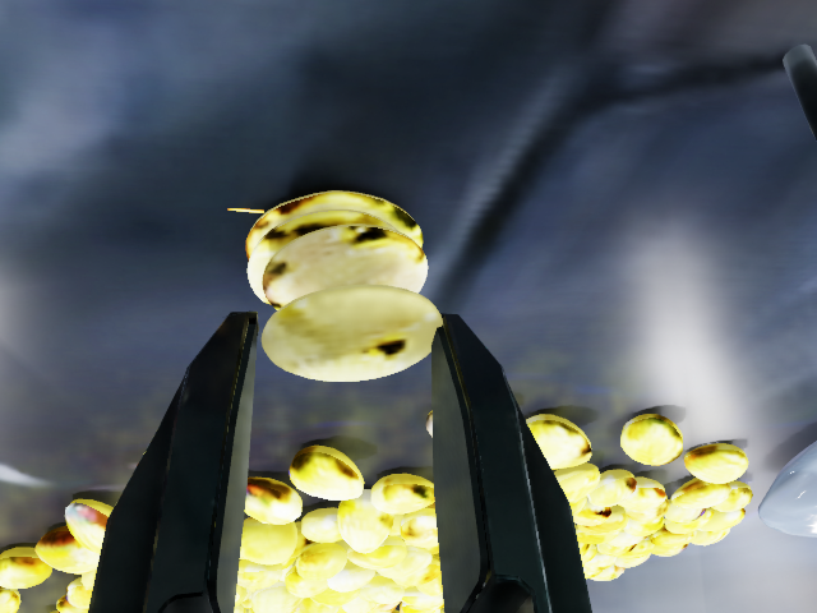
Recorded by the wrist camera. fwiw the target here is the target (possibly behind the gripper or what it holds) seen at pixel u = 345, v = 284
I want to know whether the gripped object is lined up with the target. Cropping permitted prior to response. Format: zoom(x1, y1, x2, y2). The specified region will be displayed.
zoom(200, 90, 510, 400)
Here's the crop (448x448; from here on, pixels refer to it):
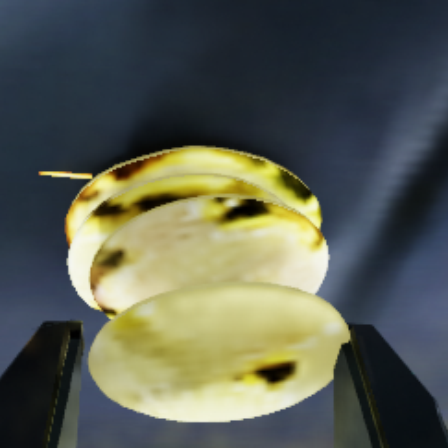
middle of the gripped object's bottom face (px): [219, 344]
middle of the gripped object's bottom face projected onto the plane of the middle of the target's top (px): [208, 250]
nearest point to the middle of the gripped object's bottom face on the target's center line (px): [220, 372]

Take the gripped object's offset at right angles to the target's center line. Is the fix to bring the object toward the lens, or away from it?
Away from the lens, 7.3 mm.

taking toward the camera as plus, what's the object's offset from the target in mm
+7.3 mm

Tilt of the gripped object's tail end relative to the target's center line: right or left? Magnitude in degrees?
left, 1 deg

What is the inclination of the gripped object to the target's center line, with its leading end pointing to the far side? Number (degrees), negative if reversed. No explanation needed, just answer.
-1
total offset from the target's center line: 7.3 mm
